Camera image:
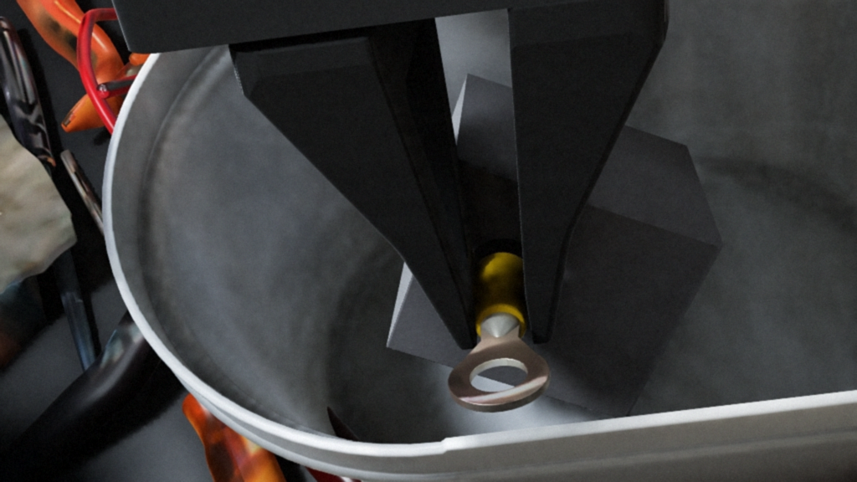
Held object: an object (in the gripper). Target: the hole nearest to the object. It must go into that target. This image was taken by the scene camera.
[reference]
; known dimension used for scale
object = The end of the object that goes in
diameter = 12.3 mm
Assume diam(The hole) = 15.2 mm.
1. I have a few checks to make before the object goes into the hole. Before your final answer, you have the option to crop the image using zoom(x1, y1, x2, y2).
zoom(340, 170, 630, 460)
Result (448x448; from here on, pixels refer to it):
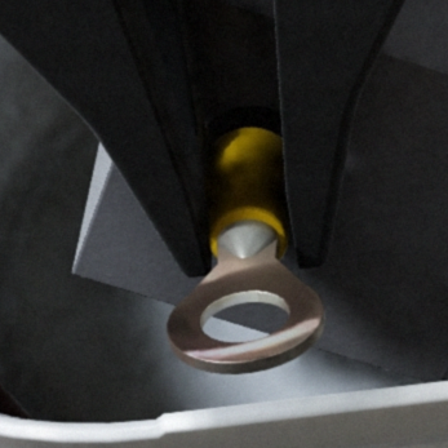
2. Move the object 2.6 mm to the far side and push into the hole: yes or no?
No. Tilt the object's tail end 5° to the far side, pivoting on its leading end. Then make that move, and slide it straight in.
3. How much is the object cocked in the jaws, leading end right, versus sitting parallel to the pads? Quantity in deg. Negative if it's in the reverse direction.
-1
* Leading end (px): [250, 168]
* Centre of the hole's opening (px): [252, 153]
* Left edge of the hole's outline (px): [197, 151]
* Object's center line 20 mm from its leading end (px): [248, 245]
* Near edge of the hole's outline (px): [254, 105]
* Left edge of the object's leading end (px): [203, 166]
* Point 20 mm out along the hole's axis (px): [250, 237]
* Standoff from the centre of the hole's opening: 7.8 mm
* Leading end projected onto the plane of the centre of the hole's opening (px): [252, 137]
